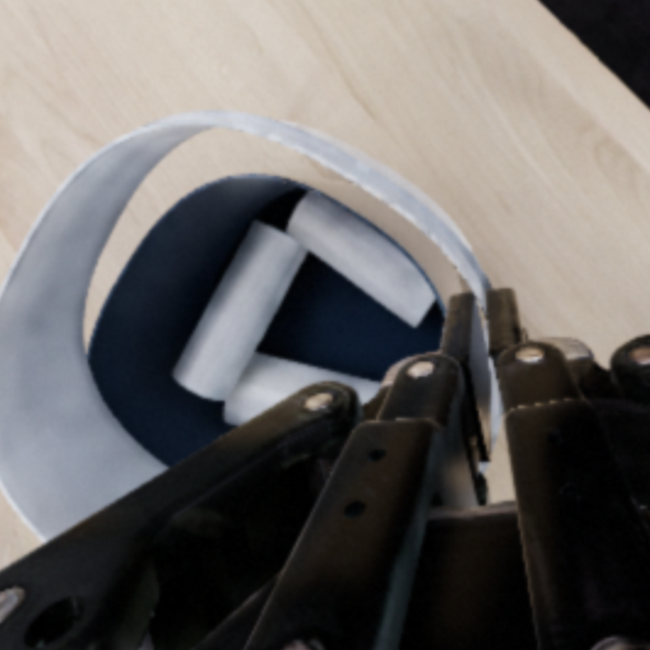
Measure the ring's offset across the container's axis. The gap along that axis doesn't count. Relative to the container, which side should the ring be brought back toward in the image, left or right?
Left

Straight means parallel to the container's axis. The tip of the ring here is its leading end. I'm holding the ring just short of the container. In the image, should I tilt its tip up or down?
Down

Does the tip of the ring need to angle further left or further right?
Further right

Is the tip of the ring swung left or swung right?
It's swung left.

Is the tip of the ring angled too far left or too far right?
Too far left

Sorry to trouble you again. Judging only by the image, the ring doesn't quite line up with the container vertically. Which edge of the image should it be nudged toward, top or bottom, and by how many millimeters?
Bottom, 20.9 mm
